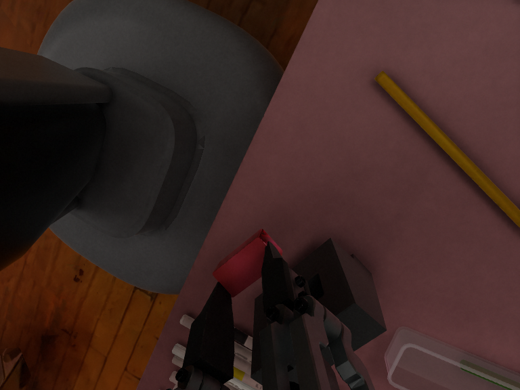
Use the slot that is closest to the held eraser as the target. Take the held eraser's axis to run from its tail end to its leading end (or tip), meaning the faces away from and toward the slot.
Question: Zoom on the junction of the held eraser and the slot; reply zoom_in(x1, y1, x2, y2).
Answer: zoom_in(210, 220, 360, 370)
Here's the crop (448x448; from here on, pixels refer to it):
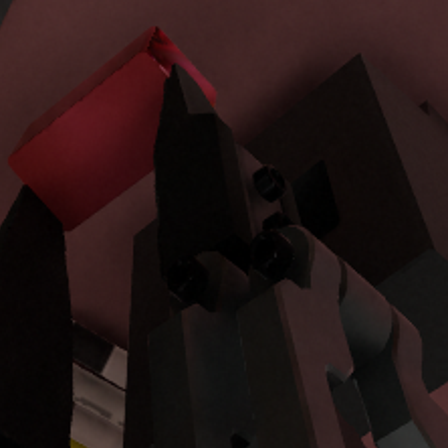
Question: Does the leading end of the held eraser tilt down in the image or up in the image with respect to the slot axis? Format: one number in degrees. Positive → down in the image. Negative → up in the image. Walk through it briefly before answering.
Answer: Leading end at (144,164)
20 mm back along its center line: (79,92)
If it were straight, that would be at (72,106)
The difference has a component of 15.5 px up in the image
At about 5.06 px/mm, that's 15.5 / 5.06 = 3.1 mm
Its tail end leans asin(3.1 / 20) = 9° that way, so its leading end points down in the image
=> 9
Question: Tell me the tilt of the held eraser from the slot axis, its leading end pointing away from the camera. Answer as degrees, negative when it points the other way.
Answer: -9
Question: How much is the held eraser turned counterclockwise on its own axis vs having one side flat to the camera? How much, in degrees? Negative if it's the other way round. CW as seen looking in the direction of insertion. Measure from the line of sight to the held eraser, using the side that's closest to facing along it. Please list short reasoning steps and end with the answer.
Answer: Across its leading end, its midline runs from (75,215) to (217,109)
Square to the camera, that would run from (72,234) to (213,96)
So it's rolled about 27° clockwise
=> -27
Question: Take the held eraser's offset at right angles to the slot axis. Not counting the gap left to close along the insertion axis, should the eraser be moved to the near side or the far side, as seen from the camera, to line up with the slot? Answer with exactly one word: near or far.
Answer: far
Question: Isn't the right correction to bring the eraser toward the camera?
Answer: No
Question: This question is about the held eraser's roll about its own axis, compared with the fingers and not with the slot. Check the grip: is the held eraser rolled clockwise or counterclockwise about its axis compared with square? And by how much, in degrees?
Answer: clockwise, 1 degree
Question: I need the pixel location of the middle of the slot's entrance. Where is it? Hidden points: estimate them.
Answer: (254,247)
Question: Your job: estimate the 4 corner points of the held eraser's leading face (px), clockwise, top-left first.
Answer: (84,196), (220,92), (213,127), (66,237)
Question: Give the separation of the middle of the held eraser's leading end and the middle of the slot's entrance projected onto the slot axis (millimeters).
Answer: 34.2 mm
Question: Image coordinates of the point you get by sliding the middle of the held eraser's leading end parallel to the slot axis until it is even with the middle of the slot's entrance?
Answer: (258,255)
